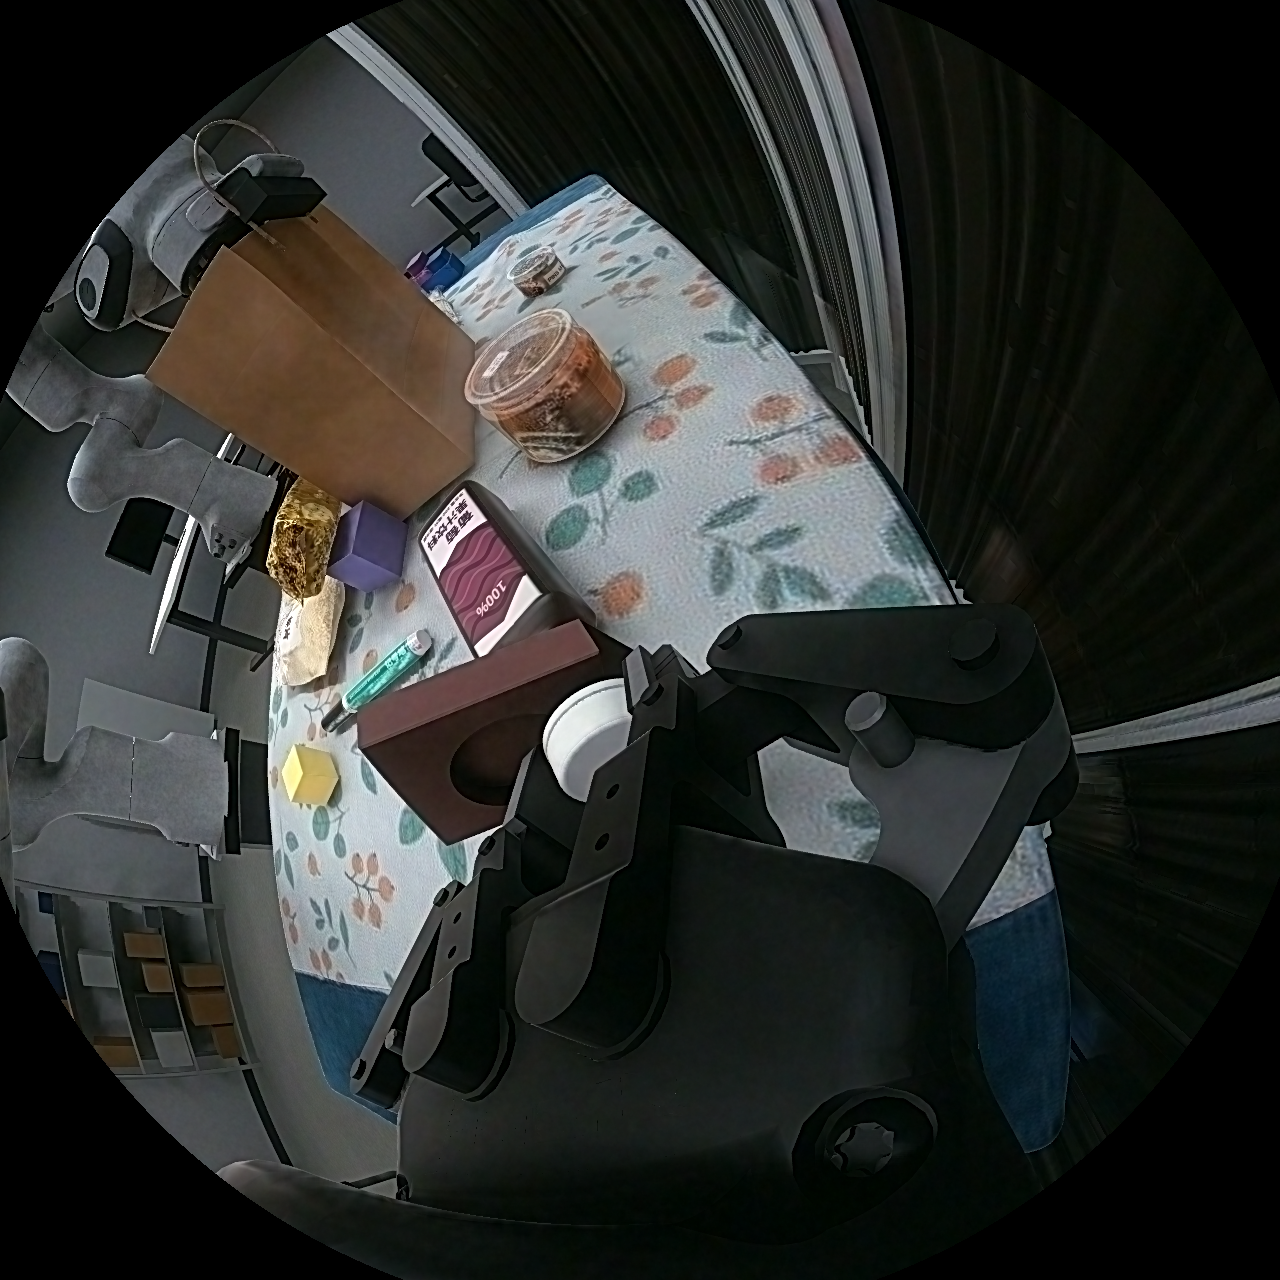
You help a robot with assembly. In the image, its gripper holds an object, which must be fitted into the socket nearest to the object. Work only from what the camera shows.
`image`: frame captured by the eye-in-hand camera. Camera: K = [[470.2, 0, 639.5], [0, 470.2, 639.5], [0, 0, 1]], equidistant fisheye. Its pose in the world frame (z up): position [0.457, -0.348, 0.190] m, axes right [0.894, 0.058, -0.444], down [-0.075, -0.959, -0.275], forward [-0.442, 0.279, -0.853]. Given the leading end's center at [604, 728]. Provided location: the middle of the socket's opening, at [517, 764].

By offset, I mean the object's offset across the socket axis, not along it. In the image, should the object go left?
Yes
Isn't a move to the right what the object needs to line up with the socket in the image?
No
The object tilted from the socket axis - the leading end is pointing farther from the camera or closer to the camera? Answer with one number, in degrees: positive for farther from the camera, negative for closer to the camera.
+2
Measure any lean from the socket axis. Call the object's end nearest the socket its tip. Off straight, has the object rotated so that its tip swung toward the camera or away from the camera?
Away from the camera
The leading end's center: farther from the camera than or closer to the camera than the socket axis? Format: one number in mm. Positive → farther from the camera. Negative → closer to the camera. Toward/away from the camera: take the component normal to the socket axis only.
-9.4
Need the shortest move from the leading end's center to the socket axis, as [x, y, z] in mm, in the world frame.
[-22.7, -18.8, 6.6]
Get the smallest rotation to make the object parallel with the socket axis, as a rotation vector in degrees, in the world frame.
[2, 2, 1]
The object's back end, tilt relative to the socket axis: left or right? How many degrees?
2° left
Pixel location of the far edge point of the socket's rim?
[537, 797]
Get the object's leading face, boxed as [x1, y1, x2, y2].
[542, 677, 663, 771]
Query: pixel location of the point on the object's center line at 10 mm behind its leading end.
[617, 752]
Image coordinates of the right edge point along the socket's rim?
[579, 736]
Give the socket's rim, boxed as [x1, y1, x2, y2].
[449, 713, 580, 805]
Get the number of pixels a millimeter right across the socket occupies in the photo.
3.1
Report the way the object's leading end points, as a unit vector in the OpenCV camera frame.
[-0.40, -0.55, 0.74]
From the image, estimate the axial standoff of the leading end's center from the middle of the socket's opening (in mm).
8.7
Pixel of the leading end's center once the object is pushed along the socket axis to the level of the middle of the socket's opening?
[593, 708]
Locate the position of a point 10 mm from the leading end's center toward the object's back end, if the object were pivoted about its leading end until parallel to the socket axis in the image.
[618, 752]
